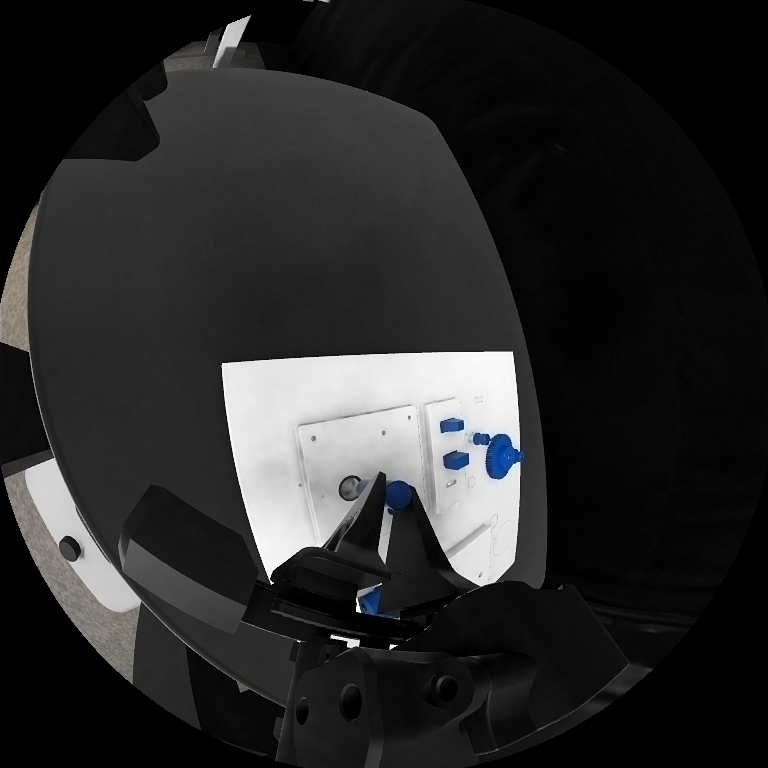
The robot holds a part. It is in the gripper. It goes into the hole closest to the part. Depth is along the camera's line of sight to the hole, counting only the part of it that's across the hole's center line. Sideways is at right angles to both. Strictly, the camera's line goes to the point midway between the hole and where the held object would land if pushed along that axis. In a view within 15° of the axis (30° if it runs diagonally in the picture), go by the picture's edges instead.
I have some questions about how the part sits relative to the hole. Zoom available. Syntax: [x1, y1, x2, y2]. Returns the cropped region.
[320, 420, 470, 570]
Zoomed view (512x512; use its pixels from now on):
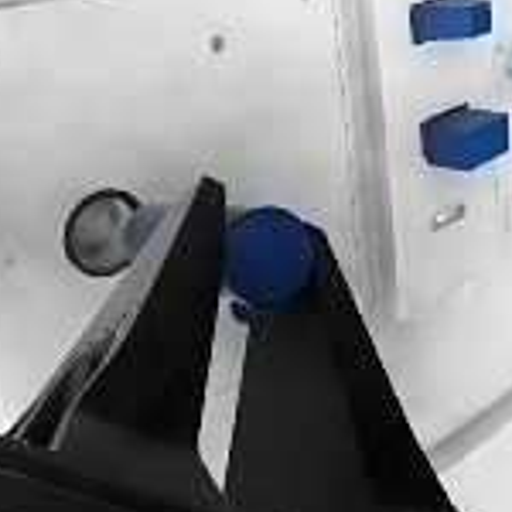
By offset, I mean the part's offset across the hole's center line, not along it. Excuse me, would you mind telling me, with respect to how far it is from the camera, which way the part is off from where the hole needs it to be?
Too near the camera
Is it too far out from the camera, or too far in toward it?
Too far in toward the camera, 5 mm.
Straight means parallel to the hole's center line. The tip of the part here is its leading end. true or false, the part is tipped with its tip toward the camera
false
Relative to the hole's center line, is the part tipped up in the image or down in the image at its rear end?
Up
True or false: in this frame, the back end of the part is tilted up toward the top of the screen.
True
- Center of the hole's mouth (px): (105, 233)
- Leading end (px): (160, 238)
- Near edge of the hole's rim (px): (76, 219)
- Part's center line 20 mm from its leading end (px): (197, 245)
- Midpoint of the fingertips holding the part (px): (238, 212)
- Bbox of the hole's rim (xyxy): [72, 197, 137, 269]
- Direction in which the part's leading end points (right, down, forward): [-0.39, 0.29, 0.87]
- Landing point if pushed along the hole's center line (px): (98, 208)
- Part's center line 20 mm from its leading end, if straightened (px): (219, 264)
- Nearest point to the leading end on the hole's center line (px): (168, 265)
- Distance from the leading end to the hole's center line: 7 mm
